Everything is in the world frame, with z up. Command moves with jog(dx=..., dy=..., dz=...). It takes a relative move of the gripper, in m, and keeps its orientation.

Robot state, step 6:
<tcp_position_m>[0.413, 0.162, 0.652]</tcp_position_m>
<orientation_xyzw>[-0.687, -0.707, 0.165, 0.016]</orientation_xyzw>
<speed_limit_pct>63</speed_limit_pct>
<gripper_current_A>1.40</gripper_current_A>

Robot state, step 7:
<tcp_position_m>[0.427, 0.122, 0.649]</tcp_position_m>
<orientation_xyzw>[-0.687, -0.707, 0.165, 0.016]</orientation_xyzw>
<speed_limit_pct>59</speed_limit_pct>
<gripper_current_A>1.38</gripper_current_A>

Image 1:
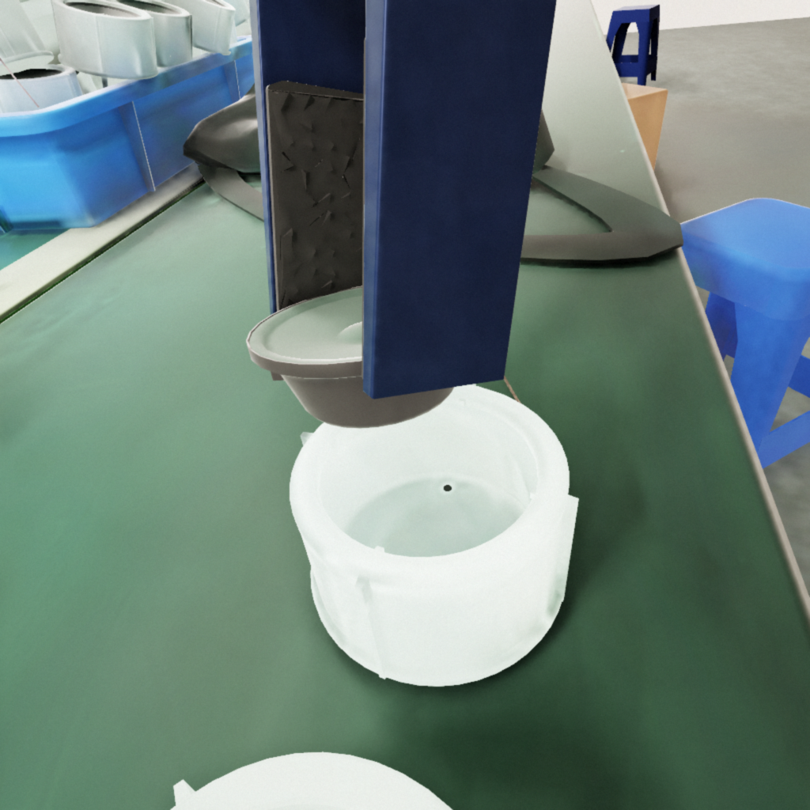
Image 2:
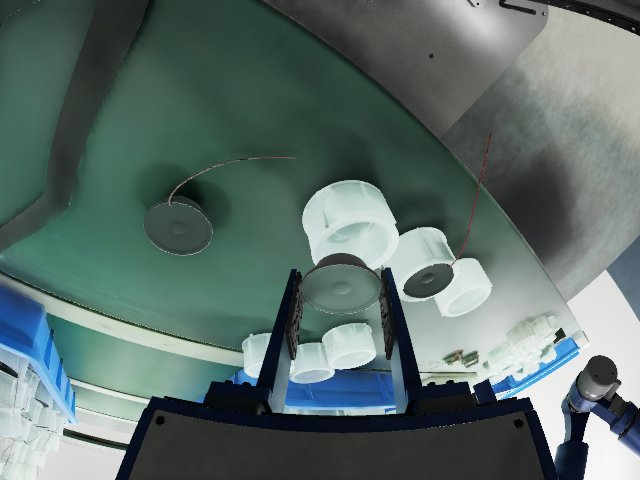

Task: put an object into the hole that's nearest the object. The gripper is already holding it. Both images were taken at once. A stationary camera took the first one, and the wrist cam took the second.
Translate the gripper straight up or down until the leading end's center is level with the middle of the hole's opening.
jog(dx=0.000, dy=0.000, dz=-0.012)
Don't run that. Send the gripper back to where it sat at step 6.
jog(dx=-0.014, dy=0.040, dz=0.003)
